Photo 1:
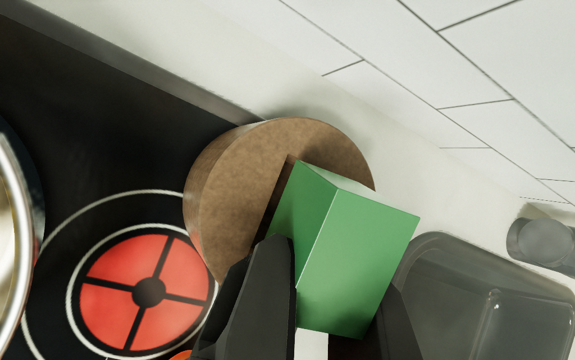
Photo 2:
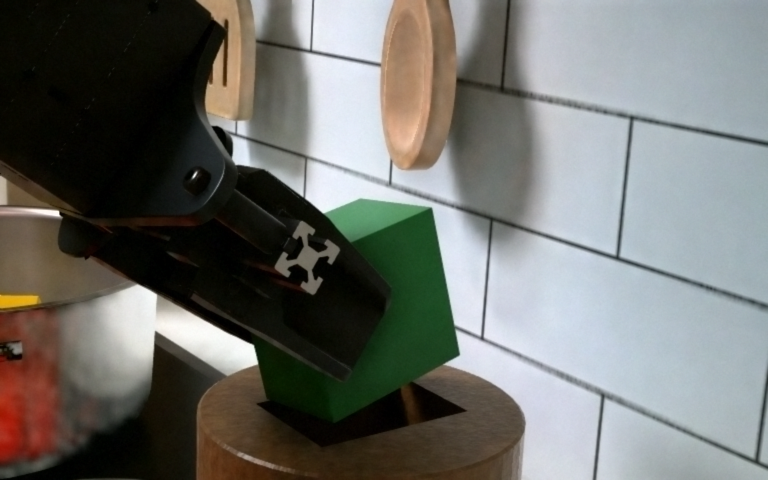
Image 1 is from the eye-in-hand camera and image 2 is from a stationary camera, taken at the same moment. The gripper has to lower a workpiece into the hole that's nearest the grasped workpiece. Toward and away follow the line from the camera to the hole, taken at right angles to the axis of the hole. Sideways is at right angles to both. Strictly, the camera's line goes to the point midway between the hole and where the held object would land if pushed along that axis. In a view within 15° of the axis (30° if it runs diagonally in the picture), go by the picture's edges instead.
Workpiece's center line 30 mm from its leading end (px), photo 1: (341, 258)
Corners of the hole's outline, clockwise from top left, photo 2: (255, 403), (396, 373), (468, 411), (321, 447)

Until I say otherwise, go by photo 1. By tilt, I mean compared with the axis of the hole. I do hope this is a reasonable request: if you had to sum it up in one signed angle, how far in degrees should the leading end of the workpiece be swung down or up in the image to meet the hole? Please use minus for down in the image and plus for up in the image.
-13°

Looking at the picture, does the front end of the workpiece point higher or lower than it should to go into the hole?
higher

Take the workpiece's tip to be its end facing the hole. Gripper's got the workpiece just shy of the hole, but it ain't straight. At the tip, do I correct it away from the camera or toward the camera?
Toward
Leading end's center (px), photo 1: (308, 219)
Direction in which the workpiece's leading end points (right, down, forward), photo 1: [-0.25, -0.25, 0.94]
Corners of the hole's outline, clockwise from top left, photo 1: (288, 153), (345, 181), (309, 276), (246, 256)
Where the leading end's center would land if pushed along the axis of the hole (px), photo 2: (362, 406)

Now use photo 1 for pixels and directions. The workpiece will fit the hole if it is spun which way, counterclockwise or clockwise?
clockwise
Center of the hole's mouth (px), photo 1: (299, 216)
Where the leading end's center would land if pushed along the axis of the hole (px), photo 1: (299, 215)

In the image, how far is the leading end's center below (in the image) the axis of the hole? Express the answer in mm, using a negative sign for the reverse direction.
0
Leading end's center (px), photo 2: (363, 377)
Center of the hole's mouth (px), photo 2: (362, 407)
